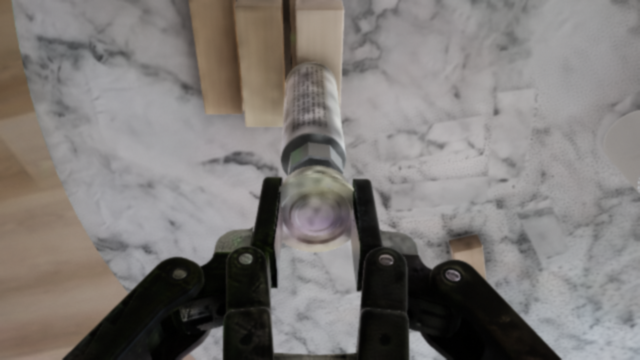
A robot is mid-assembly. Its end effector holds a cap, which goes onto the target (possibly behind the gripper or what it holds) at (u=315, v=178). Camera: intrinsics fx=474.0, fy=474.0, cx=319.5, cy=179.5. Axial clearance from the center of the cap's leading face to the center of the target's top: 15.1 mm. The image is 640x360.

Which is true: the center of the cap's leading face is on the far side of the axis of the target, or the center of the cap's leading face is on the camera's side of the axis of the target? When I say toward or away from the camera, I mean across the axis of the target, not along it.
Camera's side

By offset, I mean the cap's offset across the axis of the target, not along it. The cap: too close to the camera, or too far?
Too close

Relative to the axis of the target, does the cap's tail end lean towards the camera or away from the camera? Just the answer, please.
Towards

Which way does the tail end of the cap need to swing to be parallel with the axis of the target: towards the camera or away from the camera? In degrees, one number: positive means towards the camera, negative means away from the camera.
-4

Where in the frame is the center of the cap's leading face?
(315, 196)

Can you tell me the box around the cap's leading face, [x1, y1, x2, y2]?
[279, 164, 352, 224]

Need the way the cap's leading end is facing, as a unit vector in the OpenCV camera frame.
[-0.01, -0.56, 0.83]

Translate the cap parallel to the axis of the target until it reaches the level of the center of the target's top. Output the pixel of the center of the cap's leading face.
(314, 173)

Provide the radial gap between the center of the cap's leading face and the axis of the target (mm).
2.6 mm
